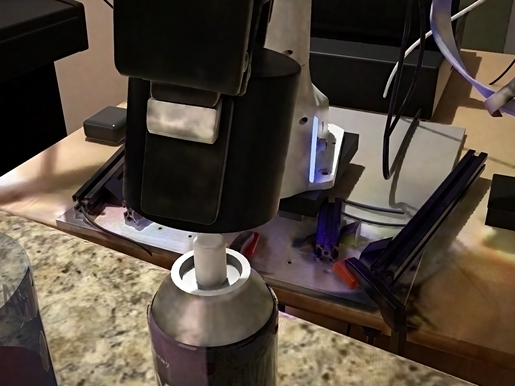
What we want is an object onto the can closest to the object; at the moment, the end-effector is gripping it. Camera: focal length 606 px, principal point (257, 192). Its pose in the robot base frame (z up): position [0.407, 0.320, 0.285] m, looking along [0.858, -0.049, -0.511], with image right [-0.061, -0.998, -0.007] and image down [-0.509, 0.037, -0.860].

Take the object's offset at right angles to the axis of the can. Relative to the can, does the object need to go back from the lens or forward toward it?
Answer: Back from the lens, 9 mm.
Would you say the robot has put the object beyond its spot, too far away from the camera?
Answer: No
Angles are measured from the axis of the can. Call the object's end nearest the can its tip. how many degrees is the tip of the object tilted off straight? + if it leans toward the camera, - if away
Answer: +5°
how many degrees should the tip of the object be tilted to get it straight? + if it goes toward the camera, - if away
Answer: -5°
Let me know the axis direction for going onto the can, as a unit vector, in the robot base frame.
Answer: [0.00, 0.00, -1.00]
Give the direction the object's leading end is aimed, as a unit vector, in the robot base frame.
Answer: [-0.10, 0.15, -0.98]
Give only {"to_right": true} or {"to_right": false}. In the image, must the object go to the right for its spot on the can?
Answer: {"to_right": true}
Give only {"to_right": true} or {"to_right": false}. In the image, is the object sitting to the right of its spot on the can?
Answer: {"to_right": false}
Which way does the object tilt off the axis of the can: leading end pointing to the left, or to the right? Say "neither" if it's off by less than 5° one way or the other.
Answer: left
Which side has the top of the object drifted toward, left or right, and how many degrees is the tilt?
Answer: Right, 9°
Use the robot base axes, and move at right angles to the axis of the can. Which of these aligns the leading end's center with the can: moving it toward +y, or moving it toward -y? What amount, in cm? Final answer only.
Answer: -y, 0.1 cm
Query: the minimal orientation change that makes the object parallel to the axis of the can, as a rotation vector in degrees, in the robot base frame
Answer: [-9, -6, 0]
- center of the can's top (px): (209, 239)
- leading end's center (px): (201, 196)
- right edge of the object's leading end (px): (277, 202)
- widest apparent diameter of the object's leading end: 156 px
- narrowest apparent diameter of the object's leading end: 67 px
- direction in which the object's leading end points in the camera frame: [-0.14, 0.90, 0.41]
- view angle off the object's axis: 65°
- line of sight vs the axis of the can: 55°
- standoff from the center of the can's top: 2.4 cm
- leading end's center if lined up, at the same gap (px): (205, 182)
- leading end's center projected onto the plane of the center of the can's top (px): (205, 254)
